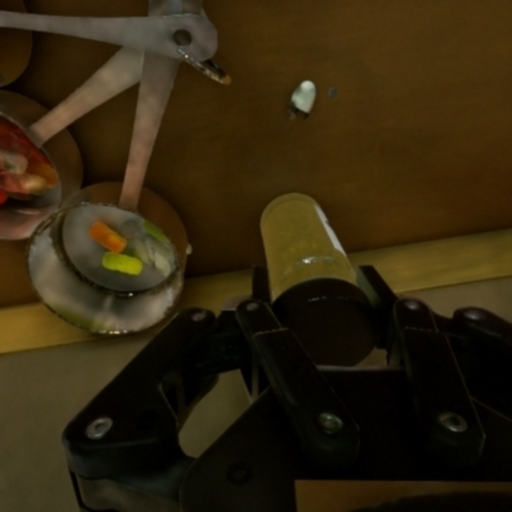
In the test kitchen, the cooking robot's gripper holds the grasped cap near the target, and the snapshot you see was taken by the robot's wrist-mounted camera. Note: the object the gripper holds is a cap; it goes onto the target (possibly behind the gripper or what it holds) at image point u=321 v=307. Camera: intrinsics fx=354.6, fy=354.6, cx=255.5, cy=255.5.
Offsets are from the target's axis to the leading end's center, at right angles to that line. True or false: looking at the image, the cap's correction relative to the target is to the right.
True
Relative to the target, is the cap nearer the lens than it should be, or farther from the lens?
Nearer
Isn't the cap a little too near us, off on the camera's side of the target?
Yes
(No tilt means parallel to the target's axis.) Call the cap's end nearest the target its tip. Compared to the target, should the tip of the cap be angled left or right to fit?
Left.
